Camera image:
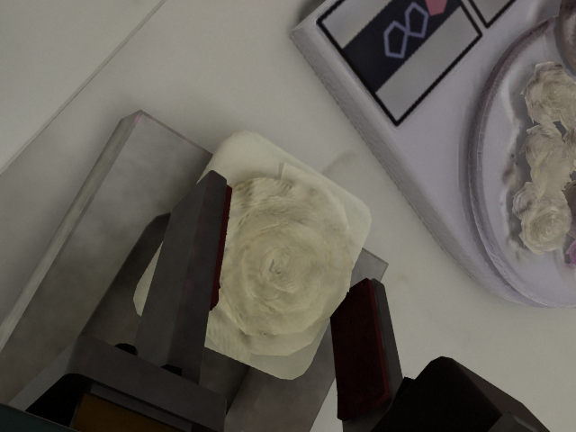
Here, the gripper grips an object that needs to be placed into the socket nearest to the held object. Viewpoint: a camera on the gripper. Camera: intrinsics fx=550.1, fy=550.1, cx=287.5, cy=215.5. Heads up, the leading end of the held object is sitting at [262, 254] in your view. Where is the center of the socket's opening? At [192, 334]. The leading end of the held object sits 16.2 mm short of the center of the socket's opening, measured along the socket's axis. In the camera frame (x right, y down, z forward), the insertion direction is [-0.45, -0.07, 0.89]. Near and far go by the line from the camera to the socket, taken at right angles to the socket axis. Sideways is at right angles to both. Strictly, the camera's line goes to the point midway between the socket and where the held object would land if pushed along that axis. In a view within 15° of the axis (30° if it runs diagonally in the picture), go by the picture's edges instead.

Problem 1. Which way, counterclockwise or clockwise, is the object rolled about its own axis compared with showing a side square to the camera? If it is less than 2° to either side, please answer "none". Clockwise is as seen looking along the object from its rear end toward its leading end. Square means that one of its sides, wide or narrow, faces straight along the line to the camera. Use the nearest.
clockwise

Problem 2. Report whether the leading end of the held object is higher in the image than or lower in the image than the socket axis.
higher

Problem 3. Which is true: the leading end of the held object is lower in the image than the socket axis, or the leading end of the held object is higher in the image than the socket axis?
higher

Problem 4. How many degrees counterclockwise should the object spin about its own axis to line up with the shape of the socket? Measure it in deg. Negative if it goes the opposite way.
0

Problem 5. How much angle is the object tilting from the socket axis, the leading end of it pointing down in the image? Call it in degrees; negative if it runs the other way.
3
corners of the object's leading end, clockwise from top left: [226, 111], [373, 211], [295, 385], [122, 310]
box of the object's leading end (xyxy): [122, 111, 373, 385]
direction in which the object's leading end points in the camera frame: [-0.48, -0.03, 0.88]
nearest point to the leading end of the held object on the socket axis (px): [208, 348]
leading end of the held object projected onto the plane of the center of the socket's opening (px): [243, 248]
